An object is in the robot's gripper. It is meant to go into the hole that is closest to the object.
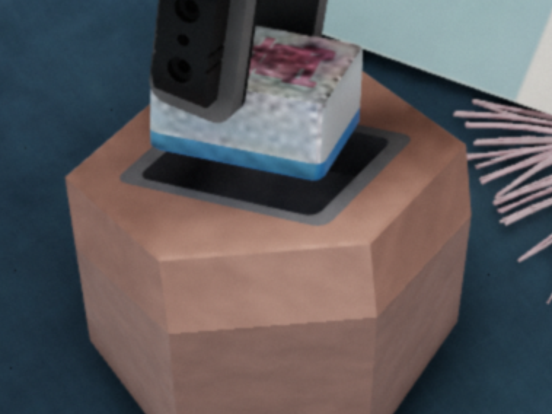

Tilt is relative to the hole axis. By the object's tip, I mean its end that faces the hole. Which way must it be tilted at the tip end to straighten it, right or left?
right

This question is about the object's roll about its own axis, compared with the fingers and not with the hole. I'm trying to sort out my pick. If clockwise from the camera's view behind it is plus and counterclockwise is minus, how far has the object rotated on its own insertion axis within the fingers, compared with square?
-9.9°

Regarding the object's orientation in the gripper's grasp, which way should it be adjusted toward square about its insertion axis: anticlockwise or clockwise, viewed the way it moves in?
Clockwise

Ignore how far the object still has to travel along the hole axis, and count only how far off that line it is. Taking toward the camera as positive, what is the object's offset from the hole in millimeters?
-4 mm

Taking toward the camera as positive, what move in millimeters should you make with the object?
4 mm

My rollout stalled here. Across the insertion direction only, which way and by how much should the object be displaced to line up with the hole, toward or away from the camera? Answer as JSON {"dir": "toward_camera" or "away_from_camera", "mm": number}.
{"dir": "toward_camera", "mm": 4}

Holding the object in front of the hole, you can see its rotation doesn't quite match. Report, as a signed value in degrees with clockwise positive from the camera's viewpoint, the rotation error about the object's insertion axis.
-11.6 degrees

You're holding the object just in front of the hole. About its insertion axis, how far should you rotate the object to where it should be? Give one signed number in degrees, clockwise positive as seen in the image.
+11.6°

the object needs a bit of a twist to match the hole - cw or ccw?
cw

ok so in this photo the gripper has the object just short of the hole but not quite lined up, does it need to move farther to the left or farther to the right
farther to the right

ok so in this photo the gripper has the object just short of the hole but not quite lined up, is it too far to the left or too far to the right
too far to the left

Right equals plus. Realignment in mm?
2 mm
